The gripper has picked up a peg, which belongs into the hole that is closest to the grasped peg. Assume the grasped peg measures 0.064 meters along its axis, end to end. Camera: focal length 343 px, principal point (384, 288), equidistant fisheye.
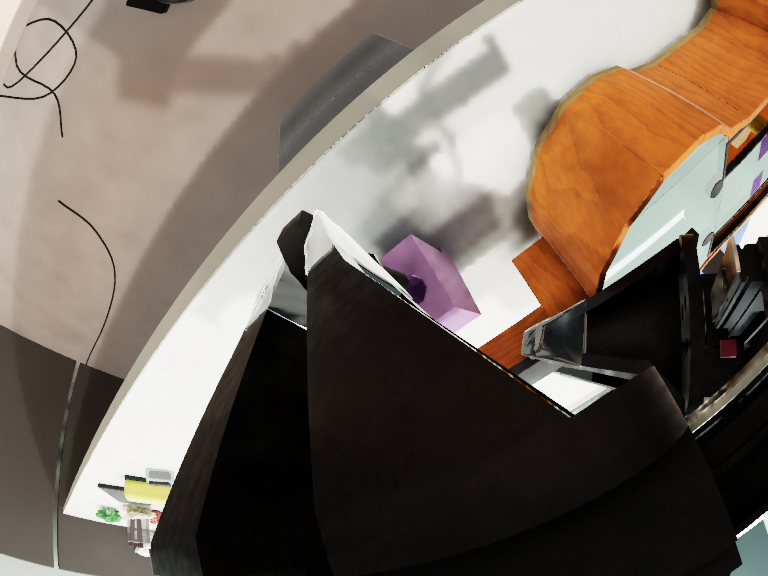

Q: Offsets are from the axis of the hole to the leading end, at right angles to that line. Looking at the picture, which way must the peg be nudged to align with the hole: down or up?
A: Down
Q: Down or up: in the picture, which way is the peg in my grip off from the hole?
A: up
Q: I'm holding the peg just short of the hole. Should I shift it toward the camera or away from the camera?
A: I should shift it toward the camera.
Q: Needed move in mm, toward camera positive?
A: 3.0 mm
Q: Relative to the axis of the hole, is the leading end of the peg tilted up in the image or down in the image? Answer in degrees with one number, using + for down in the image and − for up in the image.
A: 0
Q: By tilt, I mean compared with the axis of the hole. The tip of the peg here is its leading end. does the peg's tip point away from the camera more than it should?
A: yes
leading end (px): (403, 283)
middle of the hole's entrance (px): (411, 291)
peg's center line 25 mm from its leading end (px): (373, 273)
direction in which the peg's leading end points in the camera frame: [0.45, 0.12, 0.89]
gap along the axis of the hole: 2.1 mm
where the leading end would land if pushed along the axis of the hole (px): (406, 284)
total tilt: 6°
